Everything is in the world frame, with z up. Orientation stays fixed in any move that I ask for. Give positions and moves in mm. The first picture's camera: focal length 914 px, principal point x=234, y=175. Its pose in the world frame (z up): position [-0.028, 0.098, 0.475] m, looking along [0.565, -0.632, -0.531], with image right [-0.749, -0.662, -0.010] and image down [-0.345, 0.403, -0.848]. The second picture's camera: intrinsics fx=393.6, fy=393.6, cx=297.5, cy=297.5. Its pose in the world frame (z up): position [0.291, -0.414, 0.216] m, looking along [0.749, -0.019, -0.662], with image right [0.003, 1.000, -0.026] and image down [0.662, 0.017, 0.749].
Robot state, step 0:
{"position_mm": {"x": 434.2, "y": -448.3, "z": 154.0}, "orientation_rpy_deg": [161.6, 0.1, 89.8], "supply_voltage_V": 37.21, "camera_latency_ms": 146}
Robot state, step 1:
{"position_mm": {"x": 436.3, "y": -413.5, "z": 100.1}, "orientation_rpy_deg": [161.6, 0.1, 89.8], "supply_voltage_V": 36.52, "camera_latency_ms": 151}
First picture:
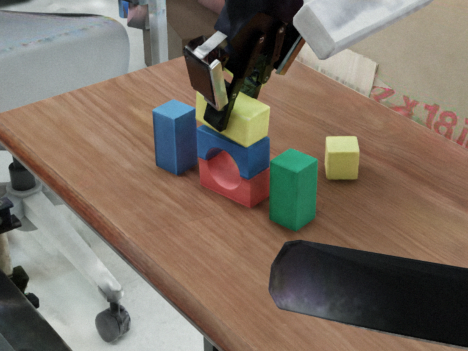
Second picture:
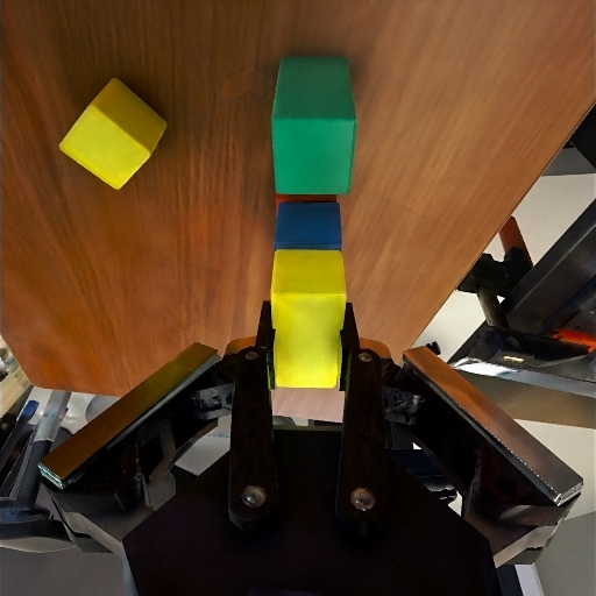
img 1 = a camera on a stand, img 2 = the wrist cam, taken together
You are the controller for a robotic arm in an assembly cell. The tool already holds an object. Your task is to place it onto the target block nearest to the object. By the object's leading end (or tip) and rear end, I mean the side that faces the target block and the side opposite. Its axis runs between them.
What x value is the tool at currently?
436.3 mm

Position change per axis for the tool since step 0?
{"x": 2.1, "y": 34.8, "z": -53.9}

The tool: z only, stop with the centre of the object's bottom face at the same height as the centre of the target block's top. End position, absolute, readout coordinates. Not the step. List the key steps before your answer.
Now at {"x": 436.3, "y": -413.5, "z": 100.1}
Move by {"x": 0.0, "y": 0.0, "z": -4.1}
x: 436.3 + 0.0 = 436.3
y: -413.5 + 0.0 = -413.5
z: 100.1 - 4.1 = 96.0
Final answer: {"x": 436.3, "y": -413.5, "z": 96.0}
